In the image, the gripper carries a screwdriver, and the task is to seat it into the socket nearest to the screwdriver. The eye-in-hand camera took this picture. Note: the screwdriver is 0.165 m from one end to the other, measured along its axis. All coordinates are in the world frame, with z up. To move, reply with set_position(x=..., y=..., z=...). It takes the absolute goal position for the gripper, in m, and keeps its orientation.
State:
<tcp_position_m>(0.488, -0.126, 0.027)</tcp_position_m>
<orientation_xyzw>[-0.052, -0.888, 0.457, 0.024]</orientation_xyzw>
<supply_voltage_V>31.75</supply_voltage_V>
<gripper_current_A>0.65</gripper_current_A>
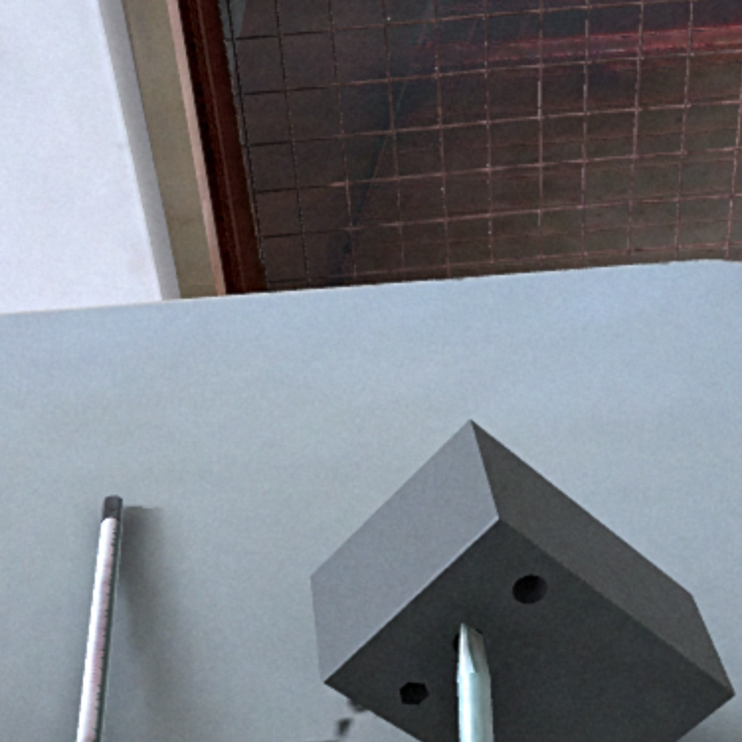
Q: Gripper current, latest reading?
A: 0.65 A
